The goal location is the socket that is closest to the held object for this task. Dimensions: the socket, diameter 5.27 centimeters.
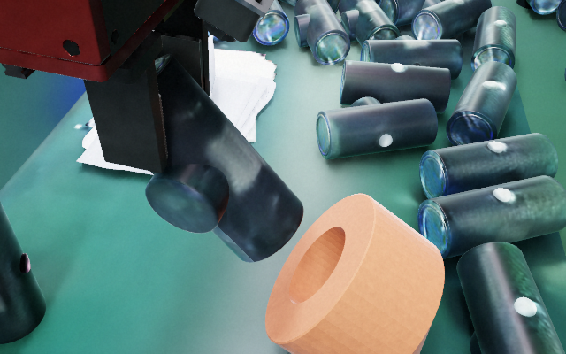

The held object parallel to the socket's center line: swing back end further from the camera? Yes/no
yes
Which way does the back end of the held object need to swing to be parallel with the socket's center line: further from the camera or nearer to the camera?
further
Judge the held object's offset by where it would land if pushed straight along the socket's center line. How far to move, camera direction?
5.4 mm away from the camera.
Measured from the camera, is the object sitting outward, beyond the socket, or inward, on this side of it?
Inward
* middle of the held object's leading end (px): (271, 230)
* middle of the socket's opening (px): (316, 264)
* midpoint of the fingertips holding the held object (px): (161, 124)
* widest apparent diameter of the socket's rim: 89 px
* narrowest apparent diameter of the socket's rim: 33 px
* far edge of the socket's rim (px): (303, 255)
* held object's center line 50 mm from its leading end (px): (214, 170)
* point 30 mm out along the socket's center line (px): (276, 236)
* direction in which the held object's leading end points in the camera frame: [0.59, 0.68, 0.43]
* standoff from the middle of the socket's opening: 36.2 mm
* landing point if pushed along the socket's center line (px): (320, 264)
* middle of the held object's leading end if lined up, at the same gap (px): (268, 231)
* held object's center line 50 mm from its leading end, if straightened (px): (199, 180)
